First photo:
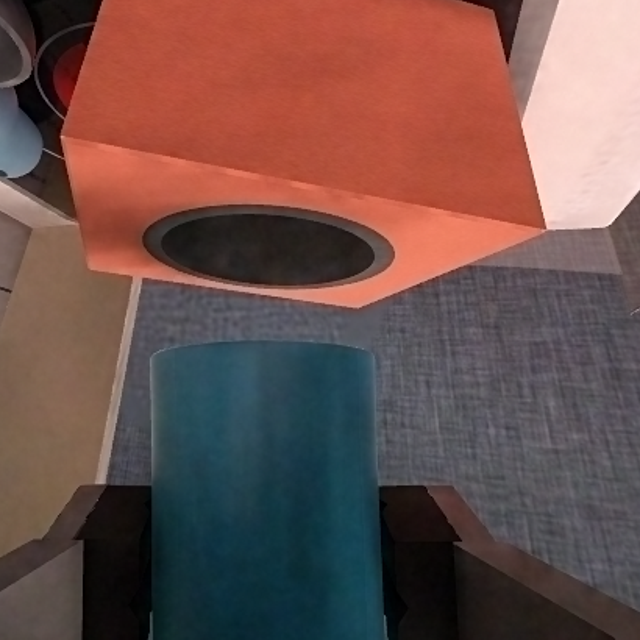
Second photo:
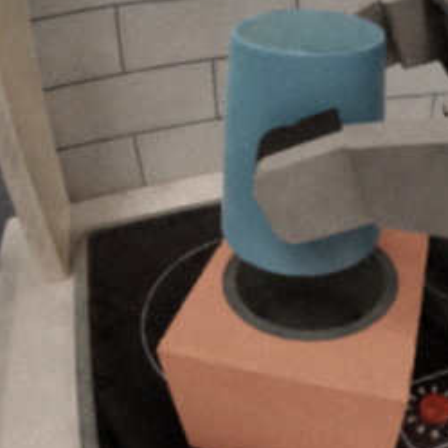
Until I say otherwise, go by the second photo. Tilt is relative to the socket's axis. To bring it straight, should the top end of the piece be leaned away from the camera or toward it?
Lean it 5 degrees away from the camera.

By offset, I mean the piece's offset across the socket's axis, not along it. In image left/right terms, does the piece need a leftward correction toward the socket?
No

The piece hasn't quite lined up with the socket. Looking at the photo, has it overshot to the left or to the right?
It has overshot to the left.

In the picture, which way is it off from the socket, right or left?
left
